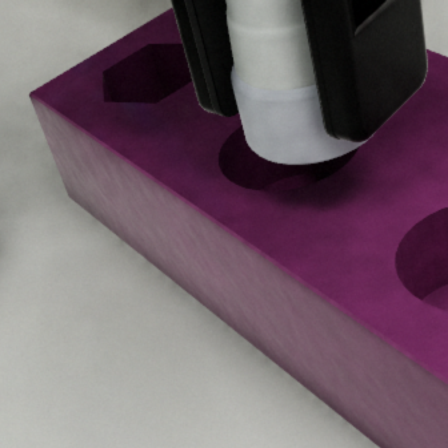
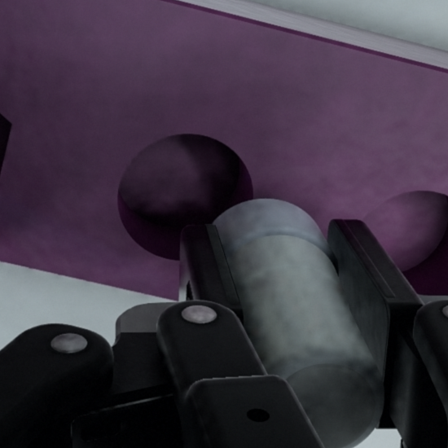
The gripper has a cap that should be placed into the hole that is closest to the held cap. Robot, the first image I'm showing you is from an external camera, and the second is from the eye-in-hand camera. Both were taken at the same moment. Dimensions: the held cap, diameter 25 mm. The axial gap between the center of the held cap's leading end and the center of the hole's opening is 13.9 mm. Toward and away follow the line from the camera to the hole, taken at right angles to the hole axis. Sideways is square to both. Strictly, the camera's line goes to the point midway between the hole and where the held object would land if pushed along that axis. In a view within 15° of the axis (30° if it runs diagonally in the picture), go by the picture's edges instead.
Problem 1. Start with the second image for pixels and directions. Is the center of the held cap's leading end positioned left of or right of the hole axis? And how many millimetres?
right, 10.6 mm
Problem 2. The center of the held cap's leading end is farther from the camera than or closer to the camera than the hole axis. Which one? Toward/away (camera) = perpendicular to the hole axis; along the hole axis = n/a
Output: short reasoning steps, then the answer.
The second image: leading end at (261, 256), hole at (185, 198)
The first image: leading end at (314, 123), hole at (288, 146)
Let g be the gap along the axis, d the offset away from the second image's camera, and s the offset to the right in the second image
s ≈ 10.6 mm
In the second image it looks 14.9 mm out along the axis: 0.37 g + 0.92 d - 0.07 s = 14.9
In the first image it looks 3.0 mm out along the axis: 0.82 g - 0.53 d - 0.22 s = 3.0
Solving: g = 13.9 mm, d = 11.4 mm
=> farther
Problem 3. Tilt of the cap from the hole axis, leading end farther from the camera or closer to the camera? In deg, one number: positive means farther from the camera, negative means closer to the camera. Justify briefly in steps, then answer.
Leading end at (261, 256)
50 mm back along its center line: (320, 403)
If it were straight, that would be at (323, 401)
The difference has a component of 1.3 px farther from the camera
At about 5.86 px/mm, that's 1.3 / 5.86 = 0.2 mm
Its rear end leans asin(0.2 / 50) = 0° that way
=> 0
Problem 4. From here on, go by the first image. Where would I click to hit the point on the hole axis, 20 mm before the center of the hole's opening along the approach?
(270, 62)
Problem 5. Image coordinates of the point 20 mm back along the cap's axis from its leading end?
(295, 28)
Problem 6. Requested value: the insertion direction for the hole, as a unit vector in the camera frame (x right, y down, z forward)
[0.33, 0.70, 0.63]
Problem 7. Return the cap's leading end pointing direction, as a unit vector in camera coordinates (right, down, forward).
[0.34, 0.70, 0.63]
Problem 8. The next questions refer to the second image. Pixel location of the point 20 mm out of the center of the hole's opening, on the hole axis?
(196, 236)
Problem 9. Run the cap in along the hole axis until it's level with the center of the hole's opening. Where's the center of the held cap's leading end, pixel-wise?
(249, 228)
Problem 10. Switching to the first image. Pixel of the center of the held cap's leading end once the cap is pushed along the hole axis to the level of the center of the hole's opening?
(325, 182)
